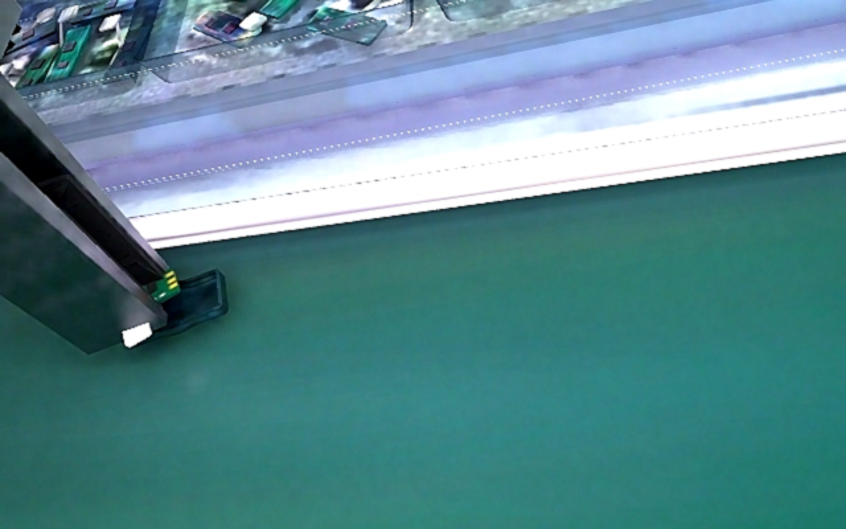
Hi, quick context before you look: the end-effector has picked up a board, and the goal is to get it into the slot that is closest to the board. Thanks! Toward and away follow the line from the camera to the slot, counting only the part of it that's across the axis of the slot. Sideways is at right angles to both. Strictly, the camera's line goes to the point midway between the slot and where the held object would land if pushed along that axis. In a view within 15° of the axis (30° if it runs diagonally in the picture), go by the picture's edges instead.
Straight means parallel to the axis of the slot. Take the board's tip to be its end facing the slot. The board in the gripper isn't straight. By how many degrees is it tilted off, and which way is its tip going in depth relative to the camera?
6°, tip toward the camera
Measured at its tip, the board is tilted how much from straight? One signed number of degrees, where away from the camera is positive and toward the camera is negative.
-6°
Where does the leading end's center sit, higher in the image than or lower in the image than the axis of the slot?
Lower
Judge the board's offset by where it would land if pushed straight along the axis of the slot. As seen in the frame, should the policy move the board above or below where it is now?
Above
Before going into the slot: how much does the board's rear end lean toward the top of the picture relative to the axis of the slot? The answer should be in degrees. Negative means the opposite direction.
5
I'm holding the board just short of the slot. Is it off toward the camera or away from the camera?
It's off away from the camera.
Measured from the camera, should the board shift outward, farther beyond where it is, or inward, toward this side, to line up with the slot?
Inward
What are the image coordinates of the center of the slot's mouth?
x=171, y=305
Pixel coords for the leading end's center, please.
x=134, y=304
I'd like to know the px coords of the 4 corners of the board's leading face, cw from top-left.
x=88, y=317, x=173, y=269, x=181, y=291, x=92, y=342
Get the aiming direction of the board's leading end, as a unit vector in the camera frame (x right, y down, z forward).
[0.25, 0.62, 0.75]
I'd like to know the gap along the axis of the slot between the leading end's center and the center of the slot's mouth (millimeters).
6.5 mm
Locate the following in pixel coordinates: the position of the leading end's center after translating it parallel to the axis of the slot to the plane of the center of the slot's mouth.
x=147, y=314
